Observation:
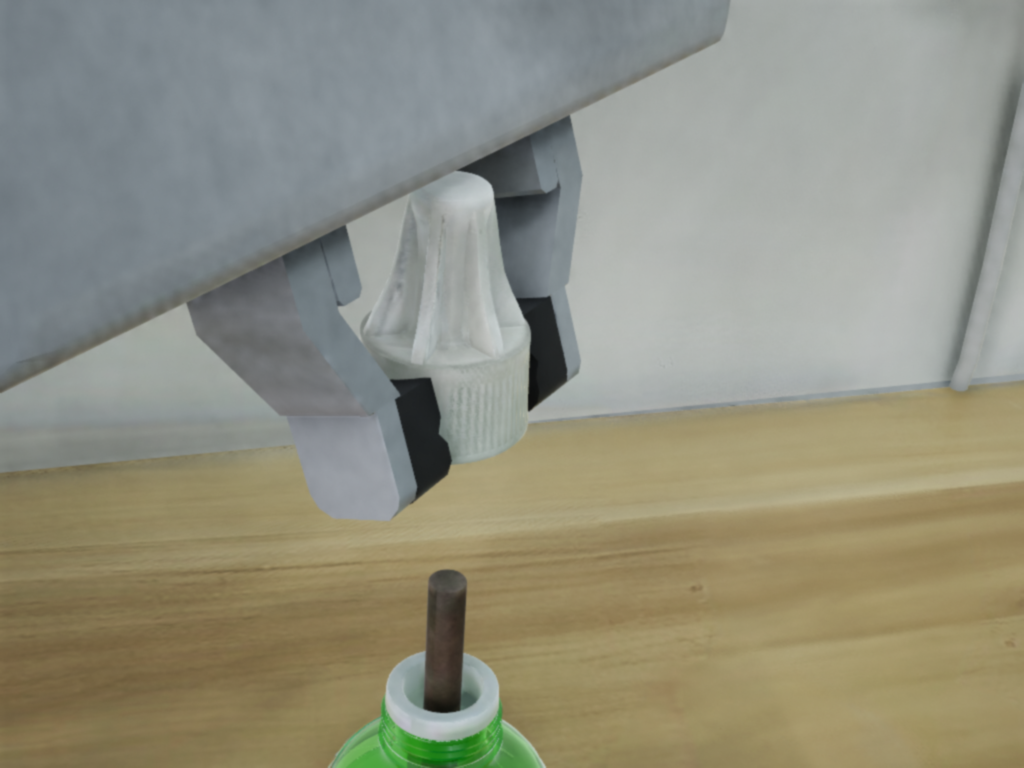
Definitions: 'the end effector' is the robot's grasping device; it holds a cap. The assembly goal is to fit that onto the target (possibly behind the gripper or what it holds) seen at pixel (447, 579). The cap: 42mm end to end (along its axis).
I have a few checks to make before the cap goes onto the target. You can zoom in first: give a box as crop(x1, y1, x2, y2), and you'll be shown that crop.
crop(270, 210, 700, 640)
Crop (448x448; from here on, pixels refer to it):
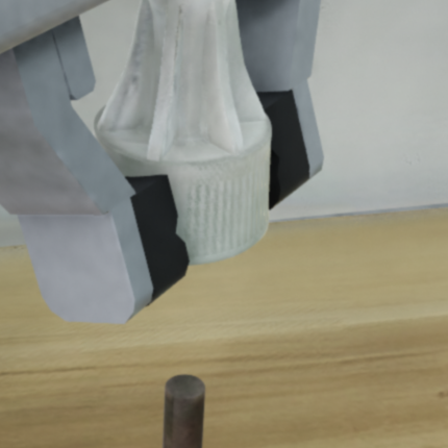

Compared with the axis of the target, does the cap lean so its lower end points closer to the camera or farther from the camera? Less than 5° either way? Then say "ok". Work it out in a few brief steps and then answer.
Lower end at x=178, y=219
30 mm back along its center line: x=185, y=47
If it were straight, that would be at x=186, y=48
The difference has a component of 0.7 px farther from the camera
At about 2.72 px/mm, that's 0.7 / 2.72 = 0.3 mm
Its rear end leans asin(0.3 / 30) = 1° that way, so its lower end points closer to the camera
Answer: ok

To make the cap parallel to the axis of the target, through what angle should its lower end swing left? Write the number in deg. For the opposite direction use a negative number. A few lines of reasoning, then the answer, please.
Lower end at x=178, y=219
30 mm back along its center line: x=185, y=47
If it were straight, that would be at x=186, y=48
The difference has a component of 0.8 px left
At about 6.66 px/mm, that's 0.8 / 6.66 = 0.1 mm
Its rear end leans asin(0.1 / 30) = 0° that way
Answer: 0

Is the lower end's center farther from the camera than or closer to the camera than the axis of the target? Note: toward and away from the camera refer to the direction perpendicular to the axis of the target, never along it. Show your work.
Lower end at x=178, y=219, target at x=185, y=385
Gap along the axis ≈ 31.2 mm
Pushed straight on, it lands at x=172, y=377
Its miss has a component of 7.4 px farther from the camera
Scale that way ≈ 3.56 px/mm
Offset = 7.4 / 3.56 = 2.1 mm
Answer: Farther
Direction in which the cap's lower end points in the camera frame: [-0.06, 0.88, 0.48]
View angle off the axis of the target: 53°
